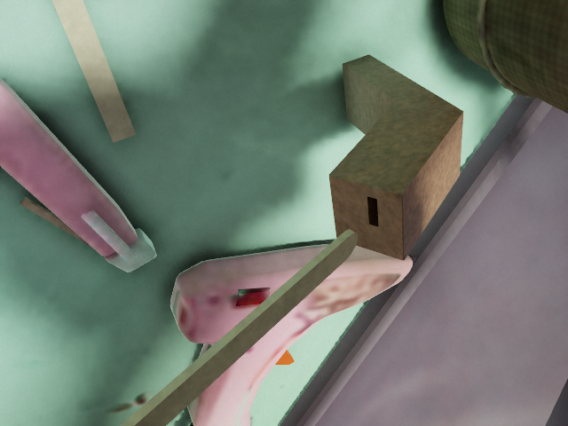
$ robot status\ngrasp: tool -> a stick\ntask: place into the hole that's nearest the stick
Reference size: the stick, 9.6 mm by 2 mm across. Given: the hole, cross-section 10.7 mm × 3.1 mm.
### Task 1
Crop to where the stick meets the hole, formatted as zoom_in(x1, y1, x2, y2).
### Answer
zoom_in(220, 130, 440, 350)
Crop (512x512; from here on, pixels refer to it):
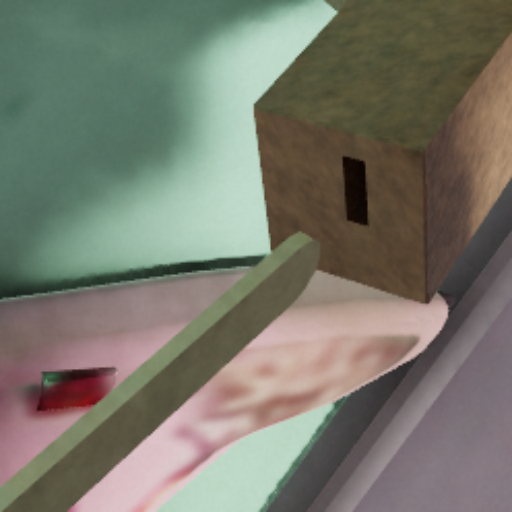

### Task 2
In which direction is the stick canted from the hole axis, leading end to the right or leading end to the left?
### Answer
right

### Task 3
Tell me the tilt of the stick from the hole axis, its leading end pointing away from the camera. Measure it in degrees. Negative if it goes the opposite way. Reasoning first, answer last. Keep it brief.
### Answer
If it were straight, the stick would be seen about 51° from end-on
It's seen about 50° from end-on
Its back end leans 51 - 50 = 1° nearer to the camera, so its leading end points further from the camera
So: 1

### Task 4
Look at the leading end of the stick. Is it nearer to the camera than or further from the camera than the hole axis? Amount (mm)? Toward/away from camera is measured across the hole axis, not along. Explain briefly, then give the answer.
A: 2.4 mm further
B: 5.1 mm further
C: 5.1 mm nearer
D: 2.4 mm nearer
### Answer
Leading end at (313,250), hole at (355,191)
Gap along the axis ≈ 13.7 mm
Pushed straight in, it lands at (365,183)
Its miss has a component of 12.7 px nearer to the camera
Scale that way ≈ 5.38 px/mm
Offset = 12.7 / 5.38 = 2.4 mm
So: D

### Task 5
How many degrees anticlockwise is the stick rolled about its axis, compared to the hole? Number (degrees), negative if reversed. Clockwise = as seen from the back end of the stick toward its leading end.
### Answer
-10

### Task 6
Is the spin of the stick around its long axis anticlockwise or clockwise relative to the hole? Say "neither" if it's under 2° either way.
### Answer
clockwise
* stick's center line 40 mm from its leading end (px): (84,455)
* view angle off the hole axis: 48°
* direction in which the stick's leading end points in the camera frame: [0.65, -0.49, 0.58]
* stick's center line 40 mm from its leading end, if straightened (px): (125,496)
